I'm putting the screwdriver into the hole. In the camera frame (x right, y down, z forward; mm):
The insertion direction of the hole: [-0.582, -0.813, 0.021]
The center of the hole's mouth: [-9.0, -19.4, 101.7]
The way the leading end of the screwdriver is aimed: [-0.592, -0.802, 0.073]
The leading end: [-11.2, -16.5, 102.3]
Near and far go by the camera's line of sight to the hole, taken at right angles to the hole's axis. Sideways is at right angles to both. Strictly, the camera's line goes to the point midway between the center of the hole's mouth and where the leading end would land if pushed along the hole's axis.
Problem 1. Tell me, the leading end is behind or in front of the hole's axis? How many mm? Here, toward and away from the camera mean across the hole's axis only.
behind, 0.5 mm
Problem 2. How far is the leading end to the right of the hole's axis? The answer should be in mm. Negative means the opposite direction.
-3.4
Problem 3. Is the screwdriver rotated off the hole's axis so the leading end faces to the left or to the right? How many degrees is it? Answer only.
left, 1°
